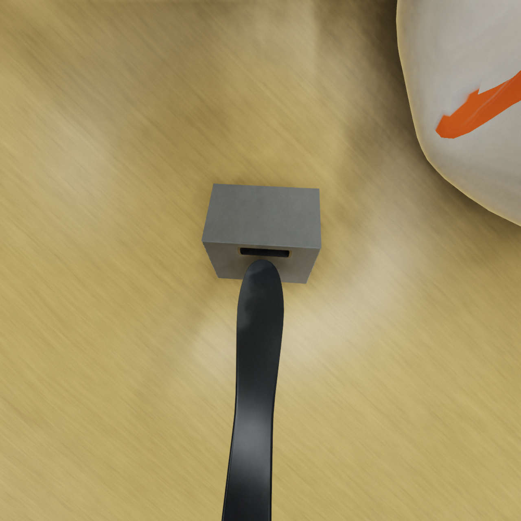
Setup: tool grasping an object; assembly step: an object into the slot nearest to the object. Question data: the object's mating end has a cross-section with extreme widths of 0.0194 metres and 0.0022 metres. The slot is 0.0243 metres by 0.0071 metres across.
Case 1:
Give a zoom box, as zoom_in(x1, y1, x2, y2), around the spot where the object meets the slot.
zoom_in(150, 220, 390, 460)
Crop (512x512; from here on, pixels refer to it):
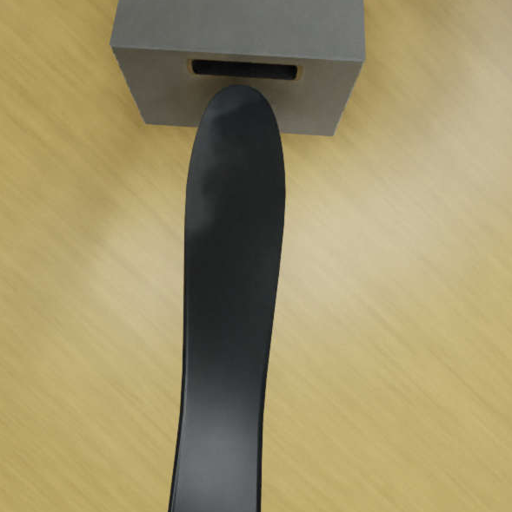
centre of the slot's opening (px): [244, 69]
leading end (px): [241, 86]
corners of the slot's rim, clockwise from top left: [190, 59], [298, 65], [295, 80], [193, 73]
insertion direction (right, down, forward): [0.08, -0.89, 0.44]
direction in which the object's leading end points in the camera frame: [0.06, -0.84, 0.55]
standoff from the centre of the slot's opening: 0.45 cm
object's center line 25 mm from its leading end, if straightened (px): [233, 194]
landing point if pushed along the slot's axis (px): [243, 68]

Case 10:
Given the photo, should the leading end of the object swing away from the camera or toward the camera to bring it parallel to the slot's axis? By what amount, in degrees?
7.0 degrees toward

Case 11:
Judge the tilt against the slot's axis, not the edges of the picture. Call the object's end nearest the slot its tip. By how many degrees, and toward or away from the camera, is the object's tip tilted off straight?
7.0 degrees, away from the camera.

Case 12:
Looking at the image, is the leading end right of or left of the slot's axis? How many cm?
0.03 cm left

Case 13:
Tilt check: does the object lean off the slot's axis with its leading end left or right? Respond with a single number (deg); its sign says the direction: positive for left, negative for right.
0.8

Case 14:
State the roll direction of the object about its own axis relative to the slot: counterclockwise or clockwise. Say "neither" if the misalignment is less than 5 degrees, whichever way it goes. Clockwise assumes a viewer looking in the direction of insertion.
clockwise
